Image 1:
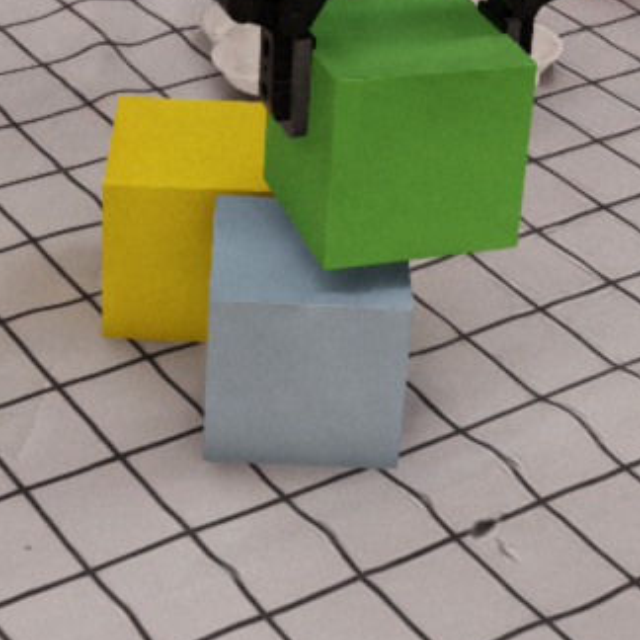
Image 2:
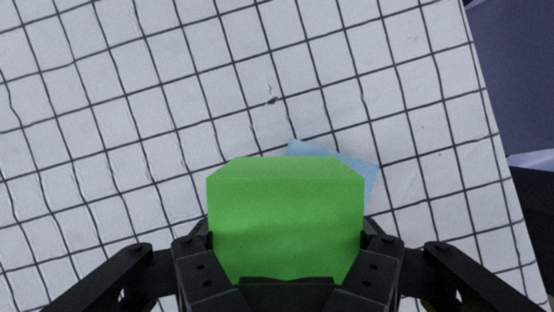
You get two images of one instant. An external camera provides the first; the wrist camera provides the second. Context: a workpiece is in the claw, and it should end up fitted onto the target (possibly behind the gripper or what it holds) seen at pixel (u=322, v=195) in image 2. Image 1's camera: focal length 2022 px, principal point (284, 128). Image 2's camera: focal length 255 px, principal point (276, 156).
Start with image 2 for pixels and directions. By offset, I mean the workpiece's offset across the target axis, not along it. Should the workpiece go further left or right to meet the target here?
right

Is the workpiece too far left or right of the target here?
left

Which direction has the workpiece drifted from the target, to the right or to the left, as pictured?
It has drifted to the left.

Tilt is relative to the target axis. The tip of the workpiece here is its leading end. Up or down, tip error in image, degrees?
Up 3°

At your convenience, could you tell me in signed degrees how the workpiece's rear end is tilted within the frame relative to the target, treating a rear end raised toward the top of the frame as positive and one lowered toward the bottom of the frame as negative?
-3°

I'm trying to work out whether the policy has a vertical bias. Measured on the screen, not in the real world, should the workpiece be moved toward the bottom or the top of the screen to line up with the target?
Top

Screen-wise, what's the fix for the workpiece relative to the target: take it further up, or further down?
Take it further up on the screen.

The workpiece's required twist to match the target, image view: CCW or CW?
CW

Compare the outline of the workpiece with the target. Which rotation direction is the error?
Counterclockwise
